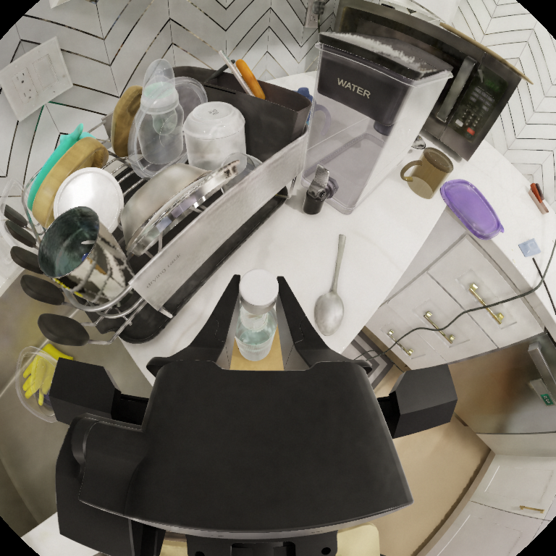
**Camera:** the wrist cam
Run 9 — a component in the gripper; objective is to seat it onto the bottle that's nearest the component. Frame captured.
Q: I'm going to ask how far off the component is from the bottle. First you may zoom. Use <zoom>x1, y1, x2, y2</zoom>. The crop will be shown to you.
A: <zoom>210, 250, 310, 350</zoom>
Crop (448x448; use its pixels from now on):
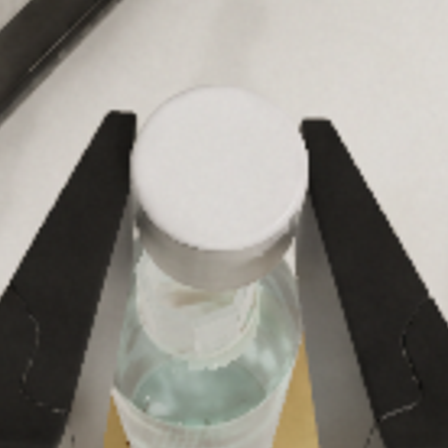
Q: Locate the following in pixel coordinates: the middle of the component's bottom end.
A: (216, 213)
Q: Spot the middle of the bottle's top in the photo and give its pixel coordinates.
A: (195, 270)
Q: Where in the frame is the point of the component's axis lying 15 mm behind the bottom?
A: (218, 179)
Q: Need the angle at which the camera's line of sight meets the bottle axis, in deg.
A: 18
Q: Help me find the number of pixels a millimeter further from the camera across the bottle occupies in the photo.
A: 6.4
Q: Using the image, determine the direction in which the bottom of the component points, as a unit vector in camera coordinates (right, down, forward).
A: [-0.09, 0.37, 0.92]
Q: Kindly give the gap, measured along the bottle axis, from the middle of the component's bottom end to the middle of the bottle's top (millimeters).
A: 10
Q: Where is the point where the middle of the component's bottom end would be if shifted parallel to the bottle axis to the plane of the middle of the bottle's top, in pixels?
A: (215, 238)
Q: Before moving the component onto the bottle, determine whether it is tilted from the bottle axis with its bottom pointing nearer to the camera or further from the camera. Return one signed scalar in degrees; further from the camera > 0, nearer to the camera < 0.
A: 4
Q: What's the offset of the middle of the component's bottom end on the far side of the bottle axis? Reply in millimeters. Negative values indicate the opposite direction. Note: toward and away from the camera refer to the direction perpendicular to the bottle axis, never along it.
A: 5
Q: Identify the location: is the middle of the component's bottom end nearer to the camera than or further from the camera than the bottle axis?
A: further
